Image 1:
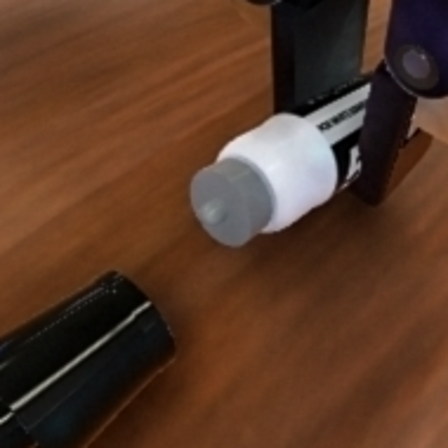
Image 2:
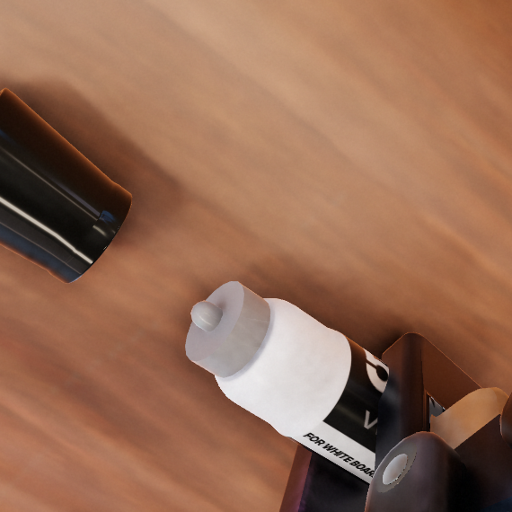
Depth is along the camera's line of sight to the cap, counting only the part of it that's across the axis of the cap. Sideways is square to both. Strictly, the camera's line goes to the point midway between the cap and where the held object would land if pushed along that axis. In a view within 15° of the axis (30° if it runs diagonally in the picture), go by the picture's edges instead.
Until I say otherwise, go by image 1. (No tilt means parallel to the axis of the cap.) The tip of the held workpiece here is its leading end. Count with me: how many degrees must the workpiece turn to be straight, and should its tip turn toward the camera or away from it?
3.9 degrees, away from the camera.

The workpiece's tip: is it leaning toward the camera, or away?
toward

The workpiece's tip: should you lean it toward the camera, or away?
away

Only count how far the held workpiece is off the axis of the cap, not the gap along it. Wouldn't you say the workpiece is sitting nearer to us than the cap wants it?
Yes

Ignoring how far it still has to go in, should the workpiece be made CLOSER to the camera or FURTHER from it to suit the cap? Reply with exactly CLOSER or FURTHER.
FURTHER

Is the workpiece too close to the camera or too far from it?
Too close

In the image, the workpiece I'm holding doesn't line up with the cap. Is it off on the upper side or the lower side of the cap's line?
upper

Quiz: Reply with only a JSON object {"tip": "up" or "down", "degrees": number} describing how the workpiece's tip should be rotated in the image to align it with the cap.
{"tip": "down", "degrees": 1.8}

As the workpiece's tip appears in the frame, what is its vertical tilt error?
Tip tilted up

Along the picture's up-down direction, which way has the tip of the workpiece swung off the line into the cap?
Upward
